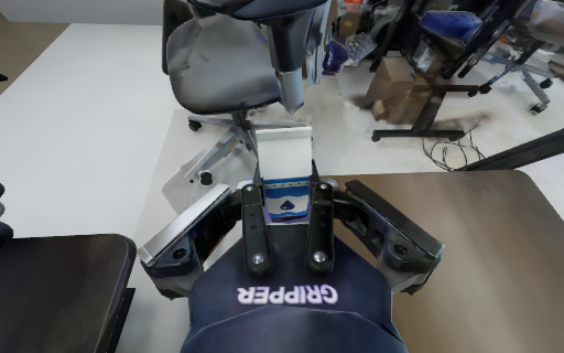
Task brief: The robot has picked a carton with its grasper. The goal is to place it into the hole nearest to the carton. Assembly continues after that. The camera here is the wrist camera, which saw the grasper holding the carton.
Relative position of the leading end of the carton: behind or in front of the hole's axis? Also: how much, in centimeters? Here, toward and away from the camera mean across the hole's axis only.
In front, 0.2 cm
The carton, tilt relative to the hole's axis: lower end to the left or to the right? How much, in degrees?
Right, 4 degrees
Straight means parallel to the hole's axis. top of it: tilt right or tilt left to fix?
right
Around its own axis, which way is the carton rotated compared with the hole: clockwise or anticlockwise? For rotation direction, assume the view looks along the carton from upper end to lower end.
Clockwise
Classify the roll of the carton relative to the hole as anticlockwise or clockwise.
Clockwise
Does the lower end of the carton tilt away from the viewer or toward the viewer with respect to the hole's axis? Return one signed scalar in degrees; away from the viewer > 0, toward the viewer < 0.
-3
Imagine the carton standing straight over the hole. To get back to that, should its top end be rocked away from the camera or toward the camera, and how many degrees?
Toward the camera, 3 degrees.
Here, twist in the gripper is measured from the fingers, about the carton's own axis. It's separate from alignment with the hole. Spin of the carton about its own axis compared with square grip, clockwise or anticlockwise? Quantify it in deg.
Anticlockwise, 3 degrees
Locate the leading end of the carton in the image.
x=286, y=200
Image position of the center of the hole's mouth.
x=286, y=203
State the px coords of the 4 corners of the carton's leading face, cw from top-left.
x=269, y=187, x=301, y=185, x=306, y=215, x=270, y=218
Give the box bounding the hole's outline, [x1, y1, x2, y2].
[266, 185, 308, 223]
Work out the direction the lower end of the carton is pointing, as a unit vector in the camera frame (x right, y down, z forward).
[0.04, 0.55, 0.84]
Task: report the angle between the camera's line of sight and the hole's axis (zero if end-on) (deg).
22 degrees
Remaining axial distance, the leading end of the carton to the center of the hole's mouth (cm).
Hard to tell at this size: roughly 0 to 1.6 cm. A closer look would help.
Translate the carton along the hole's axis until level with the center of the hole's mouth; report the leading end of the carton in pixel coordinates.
x=286, y=205
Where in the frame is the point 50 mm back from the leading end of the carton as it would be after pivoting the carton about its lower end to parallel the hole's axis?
x=289, y=178
